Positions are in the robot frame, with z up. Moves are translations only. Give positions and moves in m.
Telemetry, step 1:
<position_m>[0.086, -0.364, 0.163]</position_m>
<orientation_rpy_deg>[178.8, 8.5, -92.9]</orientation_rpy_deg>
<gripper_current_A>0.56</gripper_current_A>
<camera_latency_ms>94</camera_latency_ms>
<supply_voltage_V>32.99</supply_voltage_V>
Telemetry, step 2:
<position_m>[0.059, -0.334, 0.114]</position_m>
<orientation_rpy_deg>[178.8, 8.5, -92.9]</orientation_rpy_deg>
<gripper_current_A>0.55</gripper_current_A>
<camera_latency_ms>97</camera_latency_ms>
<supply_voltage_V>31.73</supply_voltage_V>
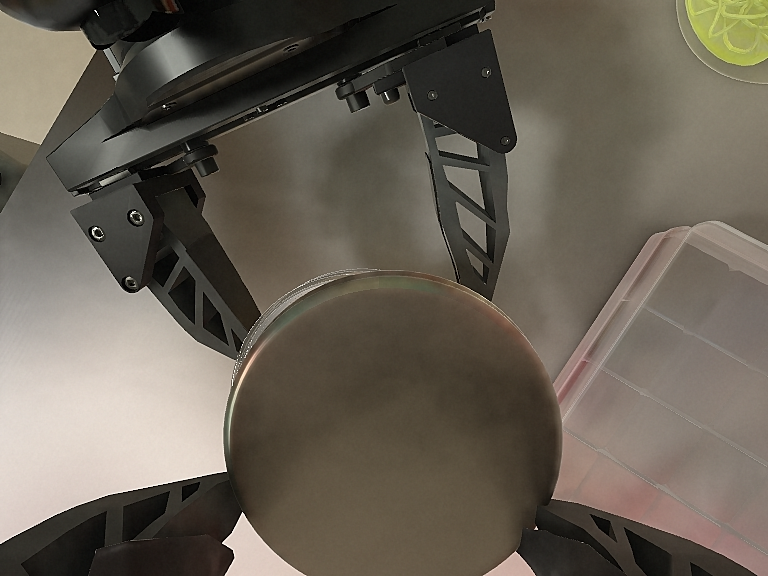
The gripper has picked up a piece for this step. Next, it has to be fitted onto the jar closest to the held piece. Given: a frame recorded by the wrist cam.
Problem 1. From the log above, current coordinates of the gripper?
[0.059, -0.334, 0.114]
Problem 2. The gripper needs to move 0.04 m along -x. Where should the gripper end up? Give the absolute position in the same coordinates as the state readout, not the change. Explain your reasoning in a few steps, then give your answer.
Now at [0.059, -0.334, 0.114]
Move by [-0.040, 0.000, 0.000]
x: 0.059 - 0.040 = 0.019
y: -0.334 + 0.000 = -0.334
z: 0.114 + 0.000 = 0.114
=> [0.019, -0.334, 0.114]
